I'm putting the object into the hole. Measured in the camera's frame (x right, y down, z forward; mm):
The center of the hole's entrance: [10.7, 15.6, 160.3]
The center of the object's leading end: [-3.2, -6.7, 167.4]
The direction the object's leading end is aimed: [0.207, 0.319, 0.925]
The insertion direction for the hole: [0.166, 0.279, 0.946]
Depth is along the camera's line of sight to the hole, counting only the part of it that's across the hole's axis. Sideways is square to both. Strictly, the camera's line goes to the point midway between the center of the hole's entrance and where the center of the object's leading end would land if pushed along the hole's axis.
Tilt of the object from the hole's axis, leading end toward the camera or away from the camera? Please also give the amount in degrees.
3.4° toward
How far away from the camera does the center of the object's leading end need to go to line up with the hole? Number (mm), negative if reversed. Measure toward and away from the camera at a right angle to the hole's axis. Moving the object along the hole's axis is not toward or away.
-27
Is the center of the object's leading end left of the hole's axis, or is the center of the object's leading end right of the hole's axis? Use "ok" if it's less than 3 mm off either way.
ok
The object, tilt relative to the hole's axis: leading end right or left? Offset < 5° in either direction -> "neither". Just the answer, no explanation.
neither
